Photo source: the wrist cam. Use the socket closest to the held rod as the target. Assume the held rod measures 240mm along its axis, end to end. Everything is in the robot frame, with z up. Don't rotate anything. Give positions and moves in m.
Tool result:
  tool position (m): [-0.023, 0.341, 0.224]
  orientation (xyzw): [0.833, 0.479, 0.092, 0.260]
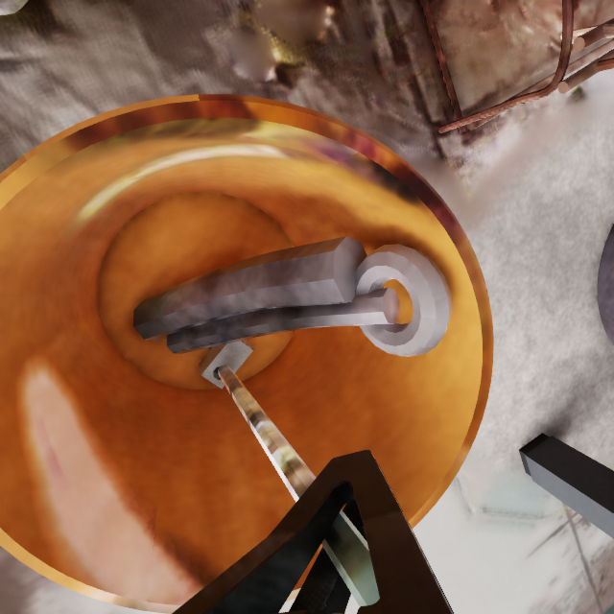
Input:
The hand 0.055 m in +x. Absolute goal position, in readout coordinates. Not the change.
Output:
[0.032, 0.341, 0.224]
